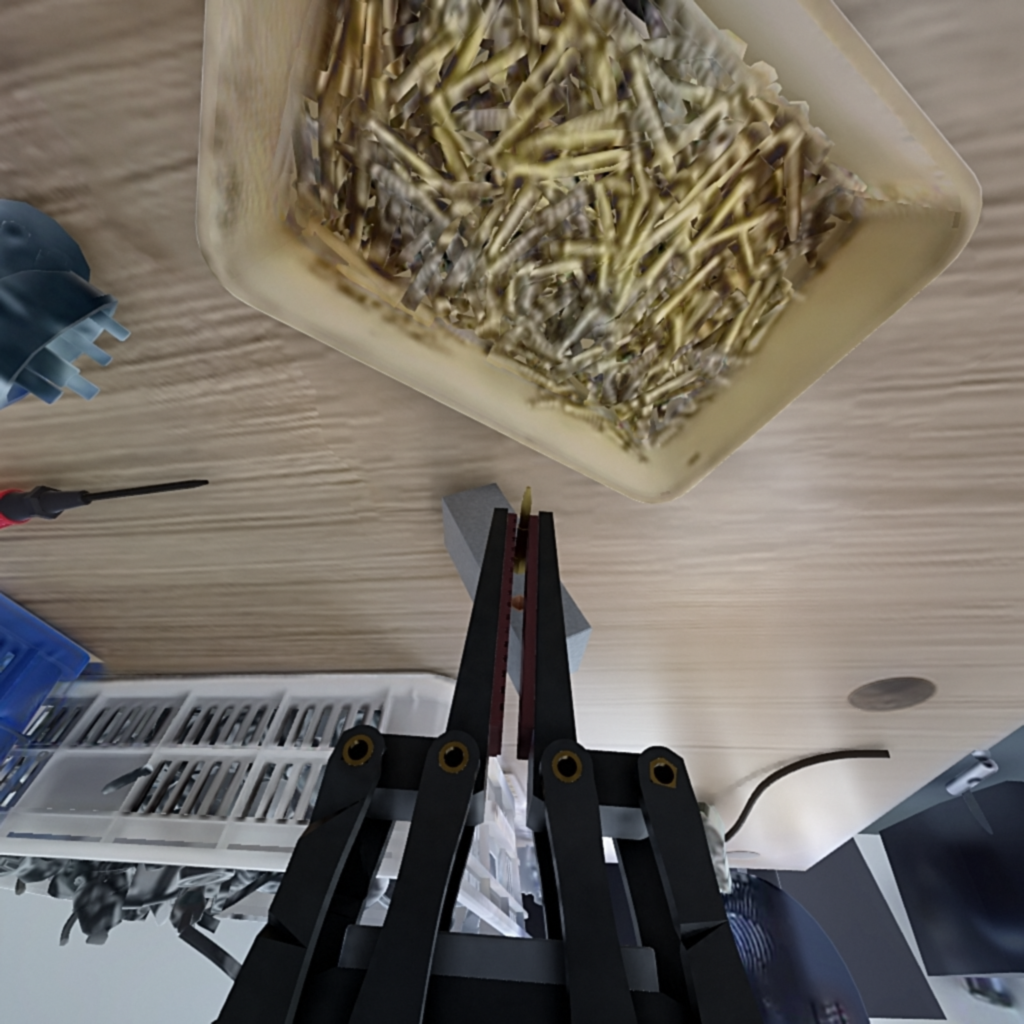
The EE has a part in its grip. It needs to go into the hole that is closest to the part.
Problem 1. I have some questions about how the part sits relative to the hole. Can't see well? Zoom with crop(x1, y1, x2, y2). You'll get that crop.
crop(410, 480, 590, 660)
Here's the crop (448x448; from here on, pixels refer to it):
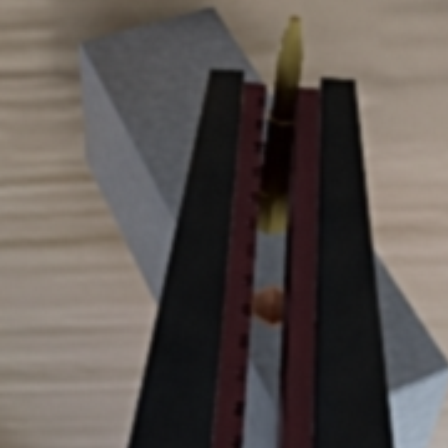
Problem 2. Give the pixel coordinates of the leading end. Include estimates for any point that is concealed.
(270, 222)
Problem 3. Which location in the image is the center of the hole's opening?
(273, 306)
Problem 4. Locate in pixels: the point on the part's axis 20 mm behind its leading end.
(284, 103)
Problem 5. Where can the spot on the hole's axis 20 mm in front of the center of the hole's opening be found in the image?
(283, 233)
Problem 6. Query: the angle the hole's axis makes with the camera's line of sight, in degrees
34°
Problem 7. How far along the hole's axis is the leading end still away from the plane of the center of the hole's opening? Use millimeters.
31.7 mm
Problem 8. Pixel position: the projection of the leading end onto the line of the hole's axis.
(289, 185)
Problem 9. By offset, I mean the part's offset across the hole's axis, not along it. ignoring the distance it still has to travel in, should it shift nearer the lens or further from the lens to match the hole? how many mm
further from the lens, 7.3 mm
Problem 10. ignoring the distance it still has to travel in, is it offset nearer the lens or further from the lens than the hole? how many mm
nearer the lens, 7.3 mm
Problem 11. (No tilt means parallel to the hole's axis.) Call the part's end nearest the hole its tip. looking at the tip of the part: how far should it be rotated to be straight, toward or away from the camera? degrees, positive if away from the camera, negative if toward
+16°
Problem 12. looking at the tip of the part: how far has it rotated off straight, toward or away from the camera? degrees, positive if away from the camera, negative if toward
-16°
